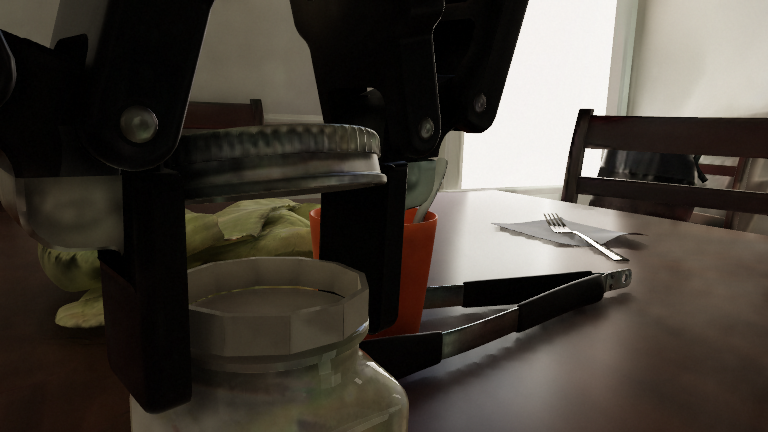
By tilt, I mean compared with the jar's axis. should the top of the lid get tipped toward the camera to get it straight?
yes
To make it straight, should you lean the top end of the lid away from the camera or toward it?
toward
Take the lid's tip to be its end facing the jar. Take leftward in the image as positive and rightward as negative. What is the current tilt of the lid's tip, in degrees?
-5°
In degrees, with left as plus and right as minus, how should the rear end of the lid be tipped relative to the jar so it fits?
-5°
